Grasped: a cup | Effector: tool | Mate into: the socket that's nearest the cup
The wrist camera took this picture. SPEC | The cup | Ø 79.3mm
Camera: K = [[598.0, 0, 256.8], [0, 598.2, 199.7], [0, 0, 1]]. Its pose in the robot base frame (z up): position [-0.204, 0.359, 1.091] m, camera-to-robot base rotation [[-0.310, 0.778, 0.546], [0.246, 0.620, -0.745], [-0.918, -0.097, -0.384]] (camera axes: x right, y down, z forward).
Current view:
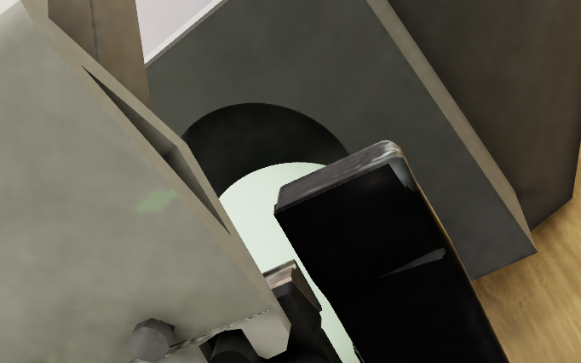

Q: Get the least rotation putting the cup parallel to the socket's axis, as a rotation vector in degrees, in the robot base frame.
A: [7, 2, -3]
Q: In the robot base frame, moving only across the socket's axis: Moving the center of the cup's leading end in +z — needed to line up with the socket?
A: yes
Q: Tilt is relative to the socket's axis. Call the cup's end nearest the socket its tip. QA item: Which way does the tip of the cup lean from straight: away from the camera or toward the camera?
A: The tip leans 2.6° away from the camera.
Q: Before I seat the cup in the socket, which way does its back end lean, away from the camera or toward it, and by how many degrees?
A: Toward the camera, by 2.6 degrees.
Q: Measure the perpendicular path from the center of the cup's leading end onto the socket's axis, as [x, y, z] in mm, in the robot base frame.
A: [-12.3, -9.1, 19.5]
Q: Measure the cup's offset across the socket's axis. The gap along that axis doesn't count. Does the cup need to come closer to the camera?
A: Yes.
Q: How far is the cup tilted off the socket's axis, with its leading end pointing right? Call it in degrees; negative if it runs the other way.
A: -7.7
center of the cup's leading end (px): [297, 245]
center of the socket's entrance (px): [262, 194]
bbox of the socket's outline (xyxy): [167, 103, 360, 272]
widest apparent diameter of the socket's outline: 196 px
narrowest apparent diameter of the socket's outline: 165 px
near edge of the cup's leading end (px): [319, 162]
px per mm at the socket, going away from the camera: 2.0
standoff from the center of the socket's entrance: 8.2 mm
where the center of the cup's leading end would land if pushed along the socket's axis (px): [299, 234]
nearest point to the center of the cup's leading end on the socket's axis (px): [258, 204]
